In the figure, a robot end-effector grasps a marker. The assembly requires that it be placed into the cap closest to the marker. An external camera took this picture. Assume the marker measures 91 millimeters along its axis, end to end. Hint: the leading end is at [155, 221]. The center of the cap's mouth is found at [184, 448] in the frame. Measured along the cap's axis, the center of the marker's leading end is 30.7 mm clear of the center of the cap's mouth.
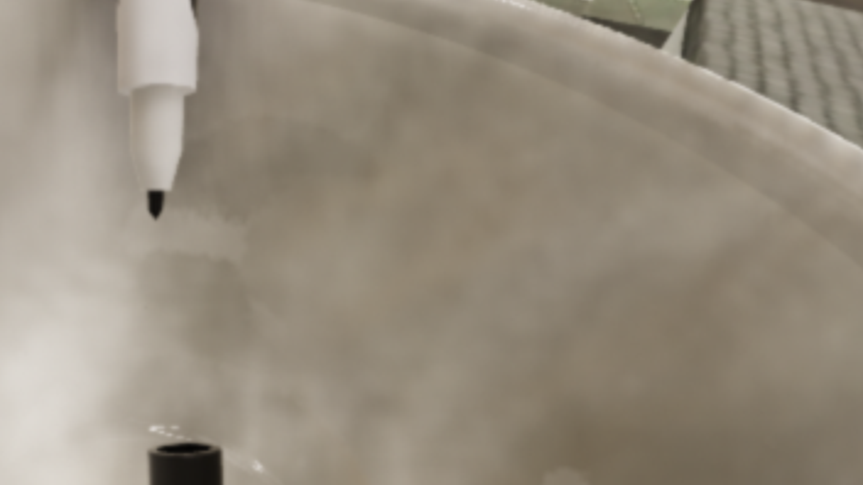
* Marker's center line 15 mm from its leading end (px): [156, 99]
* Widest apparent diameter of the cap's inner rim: 55 px
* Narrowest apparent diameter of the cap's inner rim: 9 px
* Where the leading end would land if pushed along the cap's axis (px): [163, 444]
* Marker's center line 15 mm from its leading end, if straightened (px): [151, 106]
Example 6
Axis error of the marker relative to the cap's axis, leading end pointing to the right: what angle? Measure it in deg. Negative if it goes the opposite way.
-3
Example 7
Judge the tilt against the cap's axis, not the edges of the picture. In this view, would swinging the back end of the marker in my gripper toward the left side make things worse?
No
